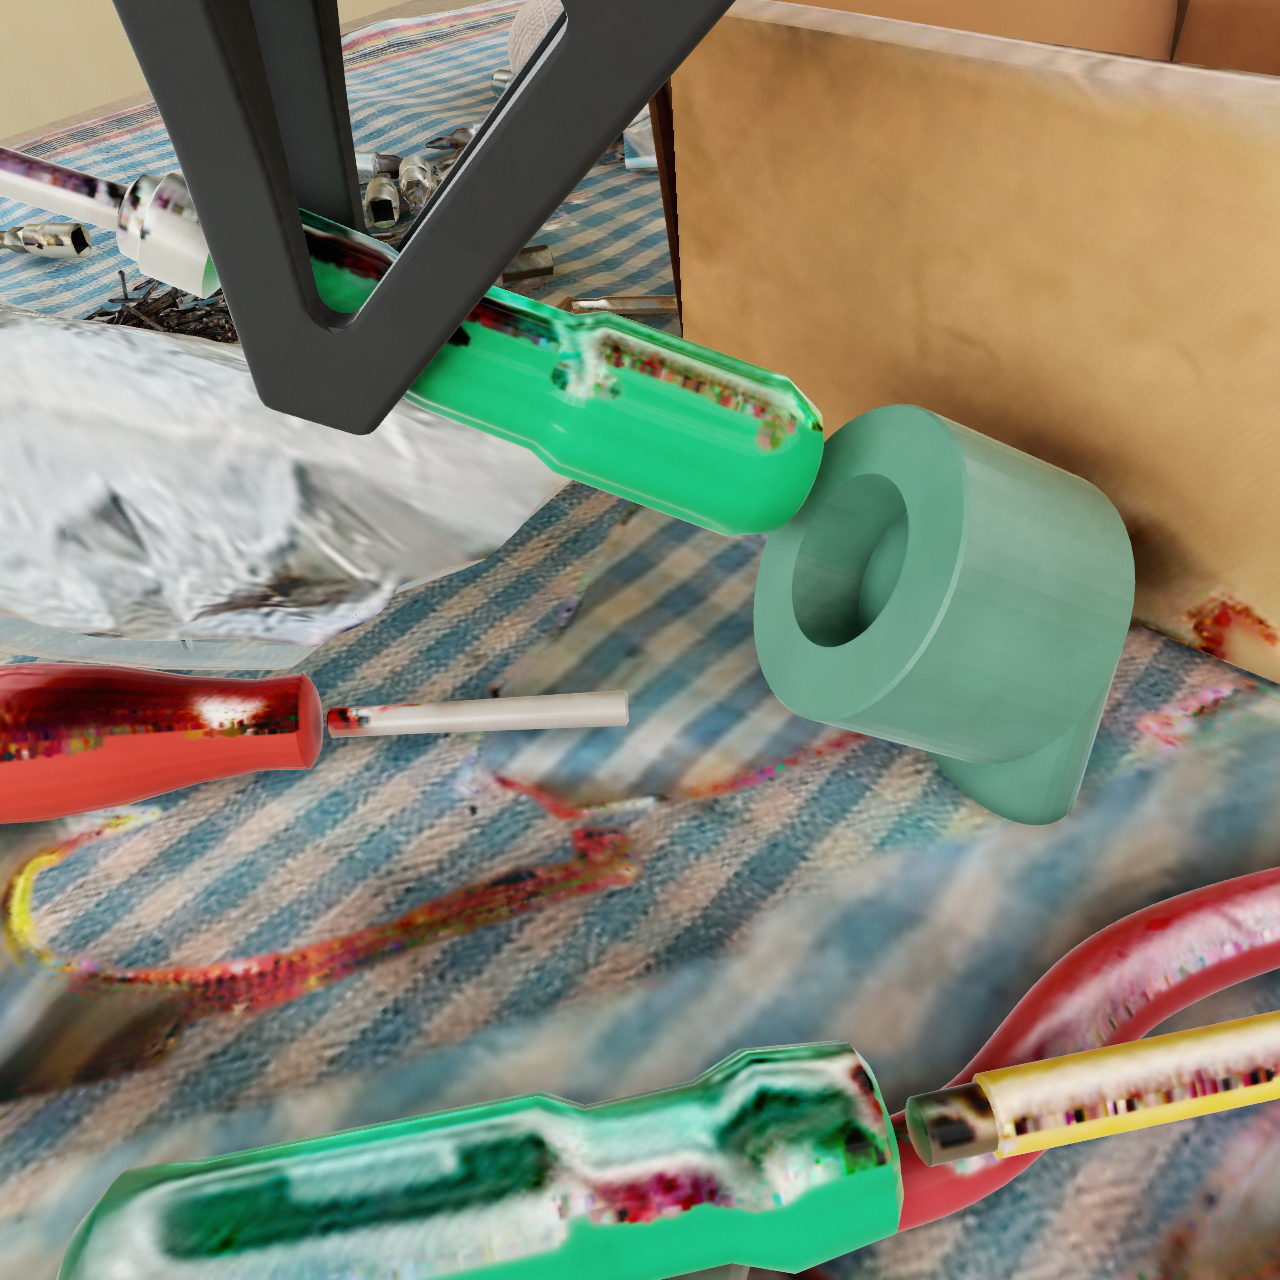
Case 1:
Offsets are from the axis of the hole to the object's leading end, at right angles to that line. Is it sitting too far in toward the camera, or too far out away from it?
Too far out away from it

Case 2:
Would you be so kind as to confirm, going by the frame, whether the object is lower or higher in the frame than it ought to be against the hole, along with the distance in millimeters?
Higher, 9.4 mm

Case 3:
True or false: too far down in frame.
False

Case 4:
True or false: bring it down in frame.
True

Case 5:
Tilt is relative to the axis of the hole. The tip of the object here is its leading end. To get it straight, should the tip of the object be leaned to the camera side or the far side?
Lean it 12° to the far side.

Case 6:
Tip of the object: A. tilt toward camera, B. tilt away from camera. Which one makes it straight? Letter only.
B
